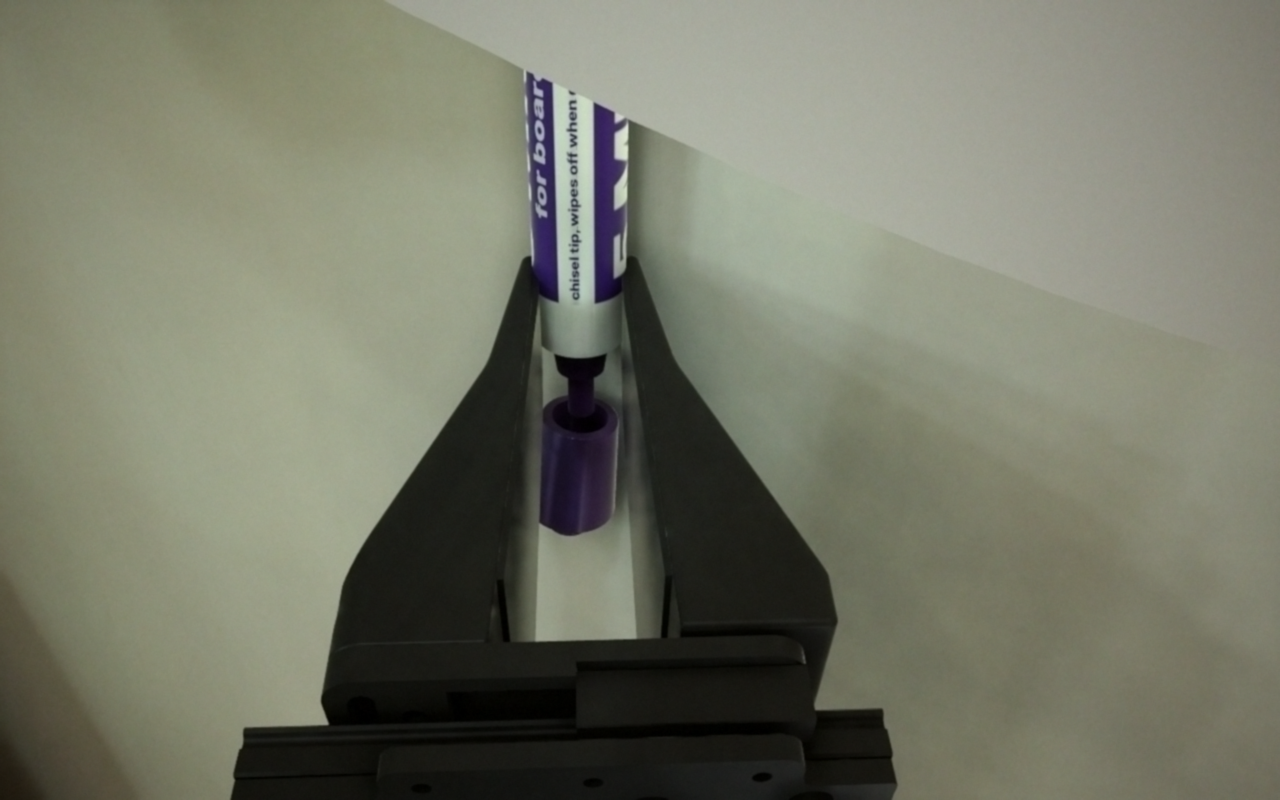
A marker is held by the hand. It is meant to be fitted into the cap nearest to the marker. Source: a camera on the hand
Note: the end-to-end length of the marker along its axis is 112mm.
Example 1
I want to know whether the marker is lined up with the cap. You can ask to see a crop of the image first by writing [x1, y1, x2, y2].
[450, 270, 690, 510]
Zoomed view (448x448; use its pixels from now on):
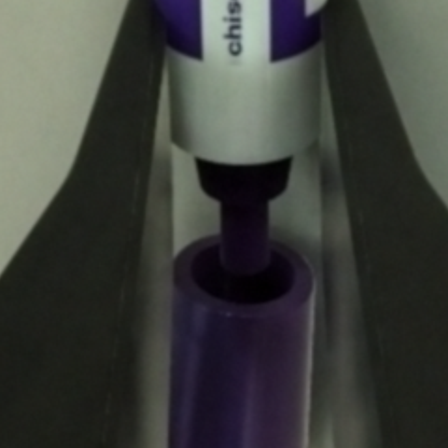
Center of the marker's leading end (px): [245, 276]
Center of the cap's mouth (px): [243, 272]
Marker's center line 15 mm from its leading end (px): [243, 155]
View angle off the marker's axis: 53°
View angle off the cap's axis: 54°
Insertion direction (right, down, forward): [-0.12, 0.81, 0.57]
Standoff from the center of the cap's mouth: 1.2 mm
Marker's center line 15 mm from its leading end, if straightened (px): [258, 155]
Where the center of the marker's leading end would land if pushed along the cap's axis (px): [244, 285]
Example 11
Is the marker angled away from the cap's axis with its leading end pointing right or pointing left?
Right
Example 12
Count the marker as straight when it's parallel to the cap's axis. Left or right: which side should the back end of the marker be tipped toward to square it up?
Right
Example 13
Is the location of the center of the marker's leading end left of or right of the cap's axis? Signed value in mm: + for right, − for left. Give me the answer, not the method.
0.3
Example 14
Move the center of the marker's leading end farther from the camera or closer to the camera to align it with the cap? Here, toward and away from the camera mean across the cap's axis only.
Farther
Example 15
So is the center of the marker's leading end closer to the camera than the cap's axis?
Yes
